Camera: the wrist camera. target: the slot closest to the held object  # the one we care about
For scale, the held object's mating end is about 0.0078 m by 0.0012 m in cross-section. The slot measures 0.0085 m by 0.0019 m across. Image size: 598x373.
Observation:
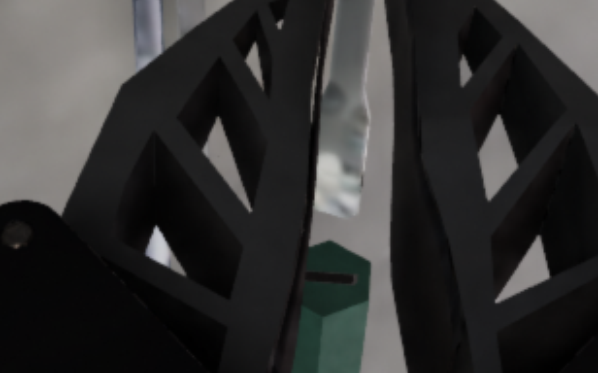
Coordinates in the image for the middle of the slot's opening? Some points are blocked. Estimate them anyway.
(326, 277)
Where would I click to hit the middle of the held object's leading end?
(331, 213)
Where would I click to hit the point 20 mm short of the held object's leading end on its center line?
(344, 107)
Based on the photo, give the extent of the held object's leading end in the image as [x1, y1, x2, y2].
[306, 203, 357, 222]
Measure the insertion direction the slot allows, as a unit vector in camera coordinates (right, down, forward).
[-0.13, 0.78, 0.62]
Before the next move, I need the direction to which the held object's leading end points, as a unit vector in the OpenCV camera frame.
[-0.14, 0.82, 0.56]
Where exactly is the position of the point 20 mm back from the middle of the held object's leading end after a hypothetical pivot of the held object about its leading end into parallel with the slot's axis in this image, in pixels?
(341, 114)
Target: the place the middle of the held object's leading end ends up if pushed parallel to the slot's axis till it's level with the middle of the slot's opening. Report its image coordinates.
(323, 297)
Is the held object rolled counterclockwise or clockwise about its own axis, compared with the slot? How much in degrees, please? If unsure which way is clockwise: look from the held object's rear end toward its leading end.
clockwise, 16.9 degrees
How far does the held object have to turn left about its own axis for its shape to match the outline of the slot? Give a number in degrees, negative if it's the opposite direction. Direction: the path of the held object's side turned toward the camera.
-16.9
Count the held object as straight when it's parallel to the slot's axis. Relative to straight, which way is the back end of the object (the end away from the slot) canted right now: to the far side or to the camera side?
Far side
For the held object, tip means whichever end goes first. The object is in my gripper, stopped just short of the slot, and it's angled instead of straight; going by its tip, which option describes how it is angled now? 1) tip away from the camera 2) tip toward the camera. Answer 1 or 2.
2
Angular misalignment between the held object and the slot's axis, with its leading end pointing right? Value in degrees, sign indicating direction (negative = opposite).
-0.7
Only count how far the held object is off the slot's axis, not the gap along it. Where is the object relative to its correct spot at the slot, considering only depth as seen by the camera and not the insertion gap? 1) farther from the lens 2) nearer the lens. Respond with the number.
2
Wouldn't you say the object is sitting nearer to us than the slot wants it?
Yes
